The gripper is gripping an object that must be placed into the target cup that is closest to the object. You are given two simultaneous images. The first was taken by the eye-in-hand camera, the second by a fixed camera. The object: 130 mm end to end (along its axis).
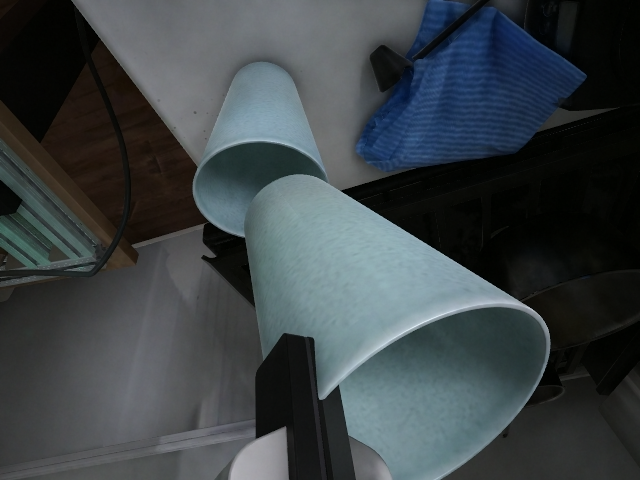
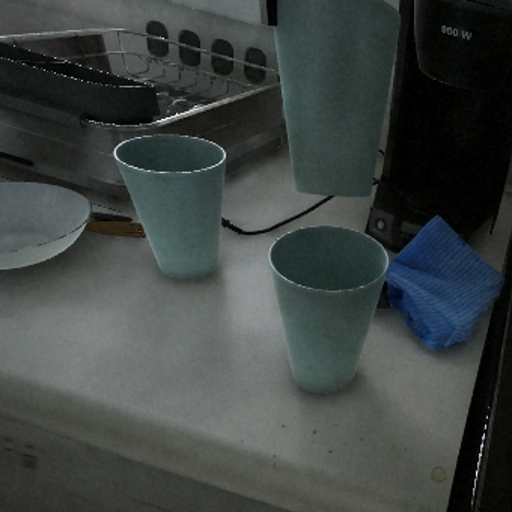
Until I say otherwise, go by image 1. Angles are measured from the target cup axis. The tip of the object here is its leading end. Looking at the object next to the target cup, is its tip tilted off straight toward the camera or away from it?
Its tip is tilted off away from the camera.
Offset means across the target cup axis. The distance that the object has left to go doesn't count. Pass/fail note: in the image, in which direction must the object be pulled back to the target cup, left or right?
Left
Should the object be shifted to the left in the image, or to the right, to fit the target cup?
It should be shifted to the left.
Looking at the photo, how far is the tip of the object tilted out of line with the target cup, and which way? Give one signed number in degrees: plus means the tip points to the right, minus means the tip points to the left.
-15.1°
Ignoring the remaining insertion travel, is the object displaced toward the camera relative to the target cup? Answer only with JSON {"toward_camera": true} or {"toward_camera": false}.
{"toward_camera": true}
